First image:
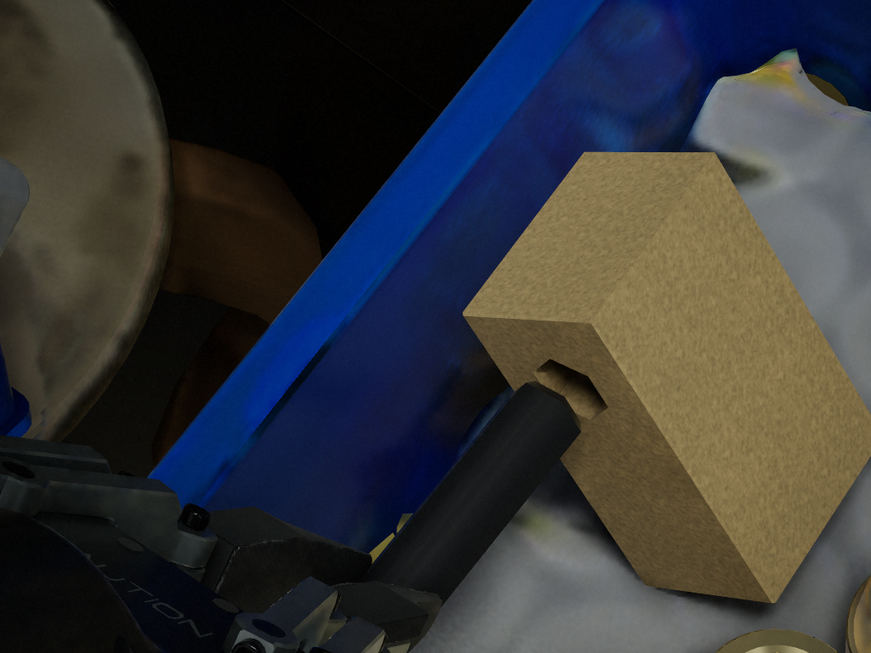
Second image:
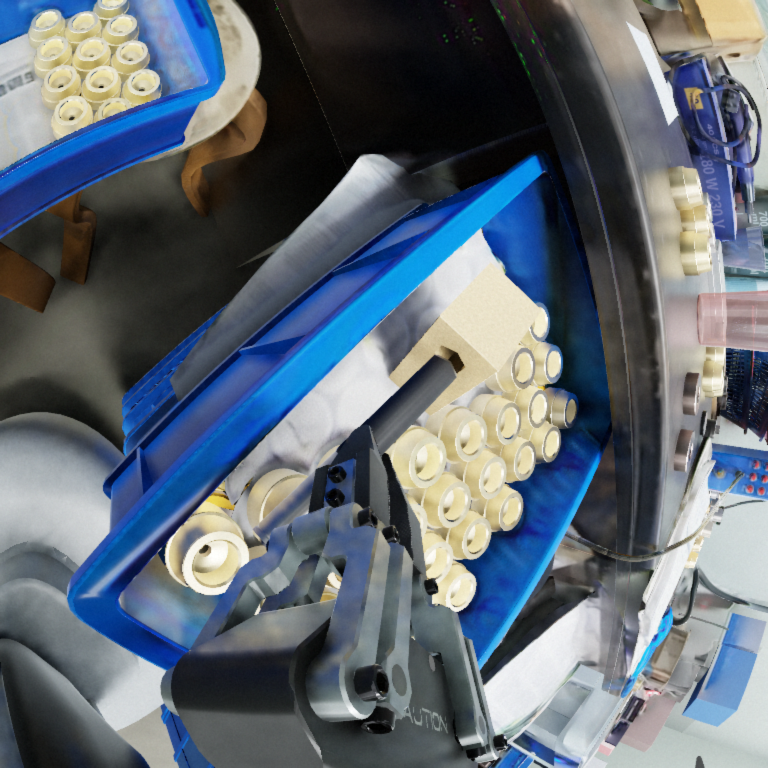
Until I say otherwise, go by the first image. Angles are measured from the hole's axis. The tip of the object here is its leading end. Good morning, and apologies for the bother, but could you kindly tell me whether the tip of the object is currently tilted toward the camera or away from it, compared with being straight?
Toward
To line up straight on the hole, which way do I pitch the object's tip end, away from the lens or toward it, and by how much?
Away from the lens, 2°
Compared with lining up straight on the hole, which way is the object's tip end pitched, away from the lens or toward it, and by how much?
Toward the lens, 2°
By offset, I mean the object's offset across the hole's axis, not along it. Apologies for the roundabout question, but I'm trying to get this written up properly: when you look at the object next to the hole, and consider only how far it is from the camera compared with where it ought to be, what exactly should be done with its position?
Move it farther from the camera
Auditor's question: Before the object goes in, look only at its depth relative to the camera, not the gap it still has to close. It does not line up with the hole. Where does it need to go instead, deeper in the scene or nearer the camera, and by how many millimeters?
Deeper in the scene, 1 mm
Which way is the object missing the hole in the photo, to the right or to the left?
It's missing it to the left.
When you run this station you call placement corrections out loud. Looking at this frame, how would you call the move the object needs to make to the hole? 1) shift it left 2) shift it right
2
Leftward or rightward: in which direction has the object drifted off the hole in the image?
Leftward
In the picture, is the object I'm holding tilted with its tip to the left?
No
